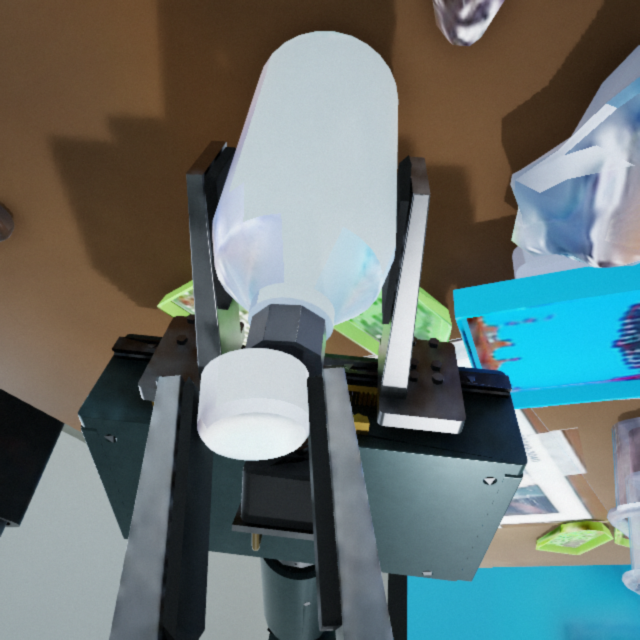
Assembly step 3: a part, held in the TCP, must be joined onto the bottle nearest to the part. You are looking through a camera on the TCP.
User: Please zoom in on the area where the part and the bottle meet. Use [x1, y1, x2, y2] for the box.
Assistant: [180, 250, 400, 470]
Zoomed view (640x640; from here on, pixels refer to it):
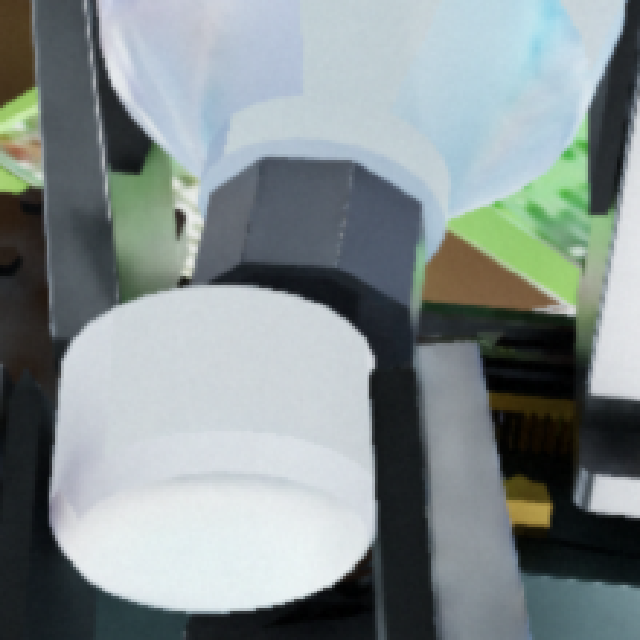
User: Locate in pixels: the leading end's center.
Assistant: (220, 379)
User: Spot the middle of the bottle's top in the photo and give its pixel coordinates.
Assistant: (302, 326)
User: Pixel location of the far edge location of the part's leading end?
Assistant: (210, 460)
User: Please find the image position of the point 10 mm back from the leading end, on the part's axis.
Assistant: (220, 506)
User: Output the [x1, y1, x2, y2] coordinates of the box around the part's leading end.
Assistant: [61, 285, 374, 459]
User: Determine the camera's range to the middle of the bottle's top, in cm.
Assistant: 10.7 cm
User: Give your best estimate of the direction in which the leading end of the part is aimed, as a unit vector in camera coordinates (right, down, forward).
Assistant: [-0.08, -0.76, 0.64]
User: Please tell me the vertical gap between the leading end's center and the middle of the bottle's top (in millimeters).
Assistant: 5
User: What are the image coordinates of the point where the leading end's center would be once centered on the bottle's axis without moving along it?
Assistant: (291, 388)
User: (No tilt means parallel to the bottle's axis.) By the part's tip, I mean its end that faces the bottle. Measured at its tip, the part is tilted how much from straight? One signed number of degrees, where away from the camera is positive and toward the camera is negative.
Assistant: +5°
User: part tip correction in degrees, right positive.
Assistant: 10
